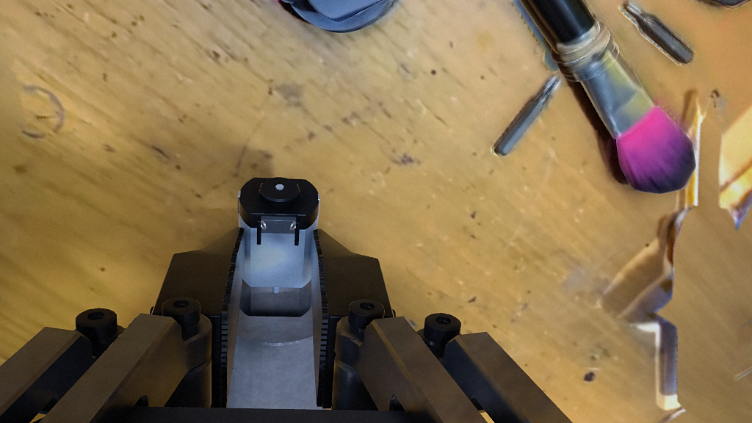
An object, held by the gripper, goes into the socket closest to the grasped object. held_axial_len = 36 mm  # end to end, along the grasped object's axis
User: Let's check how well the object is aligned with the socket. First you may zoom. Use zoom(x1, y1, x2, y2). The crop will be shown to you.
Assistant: zoom(170, 150, 390, 370)
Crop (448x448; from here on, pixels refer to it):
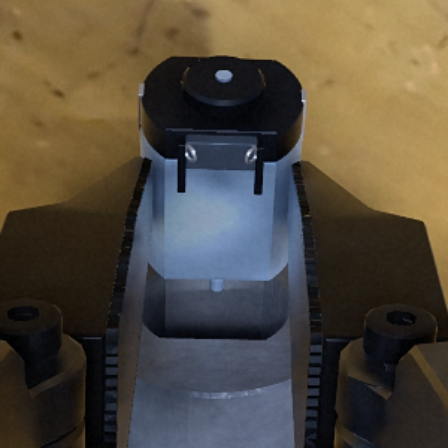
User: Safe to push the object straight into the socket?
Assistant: Not yet. Tilt the object's rear end 9° further from the camera, pivoting on its leading end. Then push it straight in.
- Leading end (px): (216, 287)
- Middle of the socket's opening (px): (214, 303)
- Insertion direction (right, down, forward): [-0.10, 0.86, 0.49]
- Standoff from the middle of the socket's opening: 0.24 cm
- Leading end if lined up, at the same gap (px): (214, 289)
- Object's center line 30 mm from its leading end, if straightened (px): (224, 95)
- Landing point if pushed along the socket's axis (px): (216, 302)
